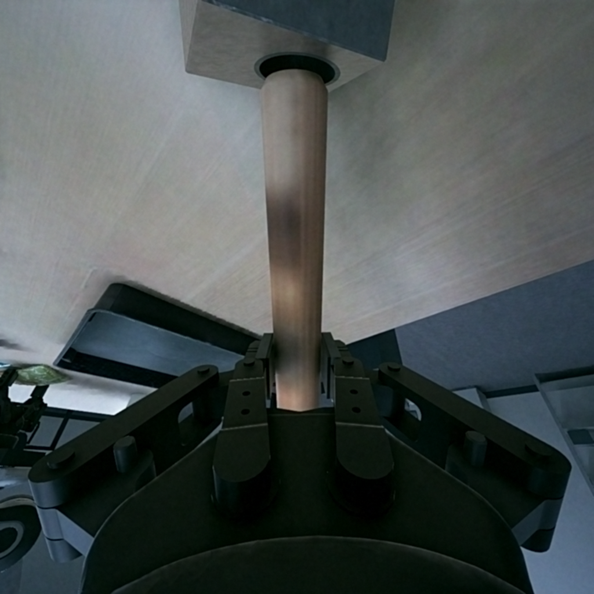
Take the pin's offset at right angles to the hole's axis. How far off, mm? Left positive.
1.2 mm

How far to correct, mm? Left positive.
-1.2 mm

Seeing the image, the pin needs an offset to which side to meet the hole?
The right

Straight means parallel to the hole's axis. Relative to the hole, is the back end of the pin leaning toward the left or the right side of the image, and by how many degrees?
Toward the right side, 4 degrees

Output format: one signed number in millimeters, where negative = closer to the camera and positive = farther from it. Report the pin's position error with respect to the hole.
2.9

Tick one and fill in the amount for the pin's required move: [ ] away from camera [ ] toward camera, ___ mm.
Toward camera, 2.9 mm

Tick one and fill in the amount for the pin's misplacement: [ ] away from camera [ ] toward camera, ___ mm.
Away from camera, 2.9 mm
